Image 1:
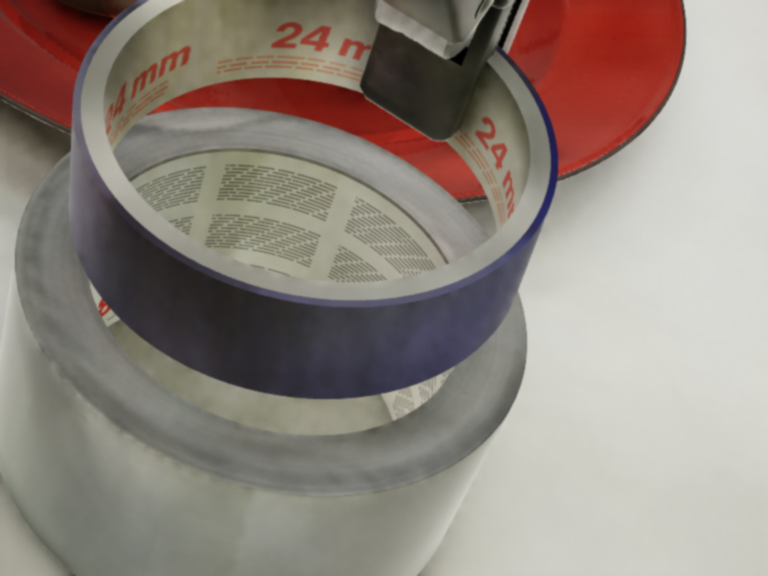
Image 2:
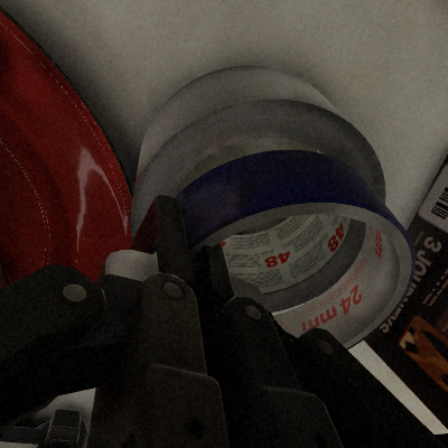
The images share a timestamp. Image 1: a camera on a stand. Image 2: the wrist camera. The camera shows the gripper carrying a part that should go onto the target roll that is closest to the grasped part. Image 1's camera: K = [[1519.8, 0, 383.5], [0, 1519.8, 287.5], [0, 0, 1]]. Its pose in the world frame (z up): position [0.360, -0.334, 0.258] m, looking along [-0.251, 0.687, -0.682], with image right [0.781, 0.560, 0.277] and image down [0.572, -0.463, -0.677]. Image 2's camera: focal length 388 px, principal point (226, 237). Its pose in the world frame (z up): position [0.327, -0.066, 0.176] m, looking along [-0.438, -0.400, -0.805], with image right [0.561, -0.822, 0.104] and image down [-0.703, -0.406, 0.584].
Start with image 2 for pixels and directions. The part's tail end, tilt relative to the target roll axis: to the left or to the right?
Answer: Right
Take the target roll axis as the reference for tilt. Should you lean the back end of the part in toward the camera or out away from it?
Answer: toward
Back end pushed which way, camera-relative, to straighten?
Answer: Toward the camera.
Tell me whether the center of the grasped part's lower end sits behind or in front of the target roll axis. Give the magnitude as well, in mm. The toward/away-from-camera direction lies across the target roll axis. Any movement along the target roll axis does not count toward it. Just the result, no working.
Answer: Behind, 0.1 mm
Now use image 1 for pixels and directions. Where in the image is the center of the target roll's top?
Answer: (282, 279)
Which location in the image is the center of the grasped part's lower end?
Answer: (301, 214)
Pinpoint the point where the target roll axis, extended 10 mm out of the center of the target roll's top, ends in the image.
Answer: (294, 244)
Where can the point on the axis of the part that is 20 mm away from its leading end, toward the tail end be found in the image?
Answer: (317, 138)
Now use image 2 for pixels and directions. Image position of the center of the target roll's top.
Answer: (260, 227)
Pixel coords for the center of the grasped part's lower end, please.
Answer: (266, 254)
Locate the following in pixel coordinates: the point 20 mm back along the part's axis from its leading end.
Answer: (280, 296)
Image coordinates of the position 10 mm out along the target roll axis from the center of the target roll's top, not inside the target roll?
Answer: (265, 242)
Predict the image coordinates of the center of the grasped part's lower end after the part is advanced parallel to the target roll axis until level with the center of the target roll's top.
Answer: (258, 228)
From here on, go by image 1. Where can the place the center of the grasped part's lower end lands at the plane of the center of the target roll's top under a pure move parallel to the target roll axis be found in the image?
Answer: (280, 276)
